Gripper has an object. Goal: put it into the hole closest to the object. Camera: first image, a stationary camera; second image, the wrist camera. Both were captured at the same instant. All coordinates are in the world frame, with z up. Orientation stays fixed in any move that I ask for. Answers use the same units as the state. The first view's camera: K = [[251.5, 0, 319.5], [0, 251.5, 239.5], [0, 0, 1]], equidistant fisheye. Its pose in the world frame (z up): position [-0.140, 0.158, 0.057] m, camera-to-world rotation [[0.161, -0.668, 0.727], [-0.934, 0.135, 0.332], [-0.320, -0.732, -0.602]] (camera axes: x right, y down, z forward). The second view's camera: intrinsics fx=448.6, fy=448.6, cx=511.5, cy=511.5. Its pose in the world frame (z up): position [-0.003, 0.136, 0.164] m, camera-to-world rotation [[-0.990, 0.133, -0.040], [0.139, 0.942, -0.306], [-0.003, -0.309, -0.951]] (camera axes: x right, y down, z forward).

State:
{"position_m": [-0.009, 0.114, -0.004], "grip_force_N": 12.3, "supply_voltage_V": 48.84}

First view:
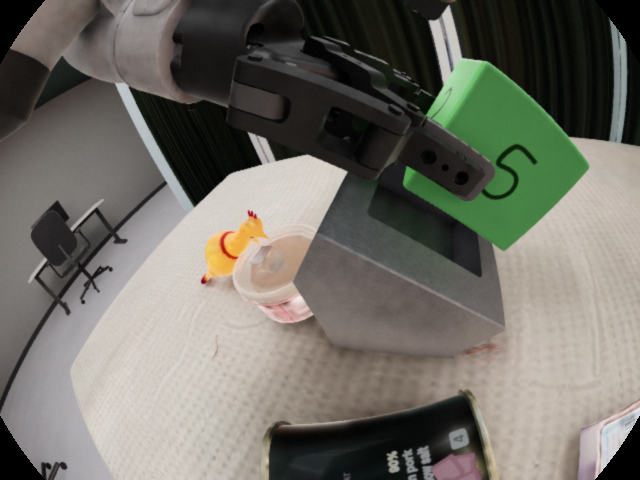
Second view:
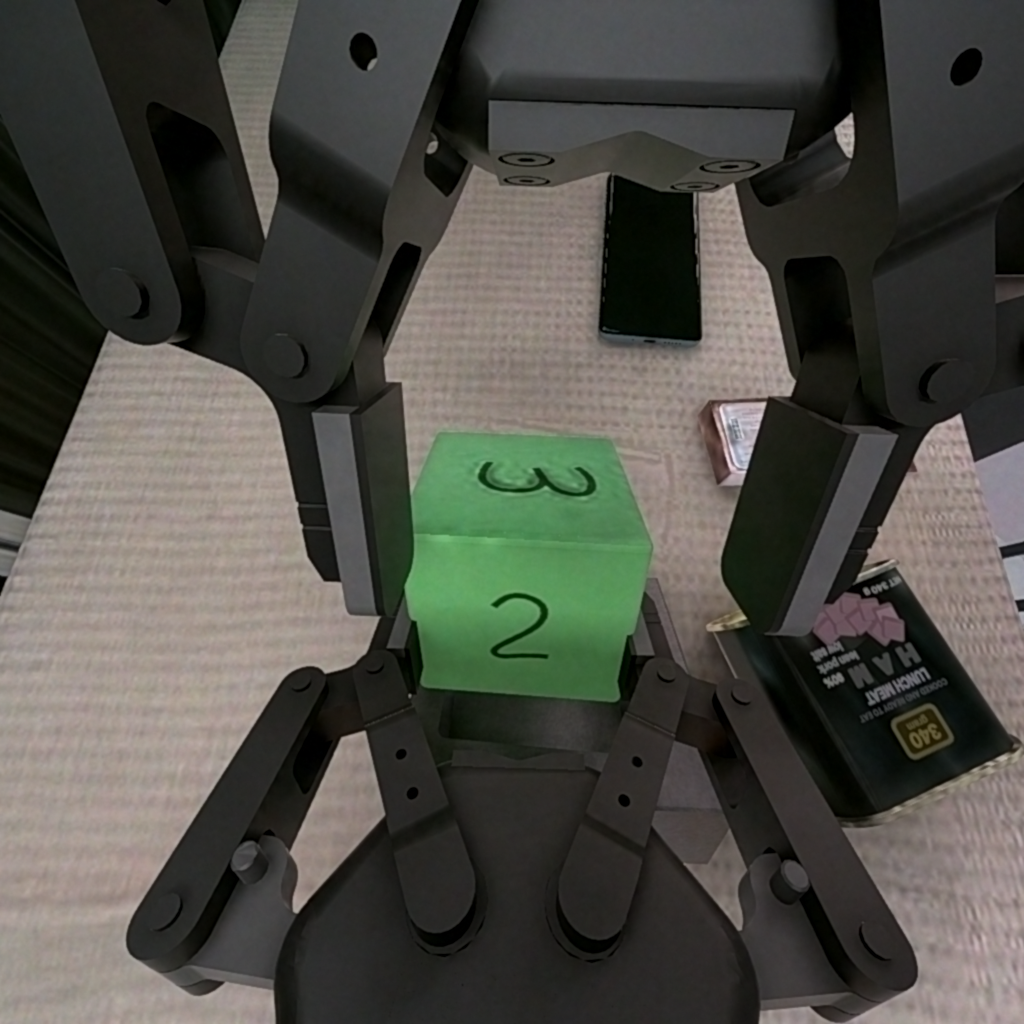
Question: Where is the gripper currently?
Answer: [-0.009, 0.114, -0.004]
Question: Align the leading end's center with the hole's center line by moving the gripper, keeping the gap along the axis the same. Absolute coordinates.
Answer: [-0.016, 0.121, 0.000]
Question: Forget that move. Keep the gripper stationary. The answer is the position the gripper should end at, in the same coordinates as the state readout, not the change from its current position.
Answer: [-0.009, 0.114, -0.004]
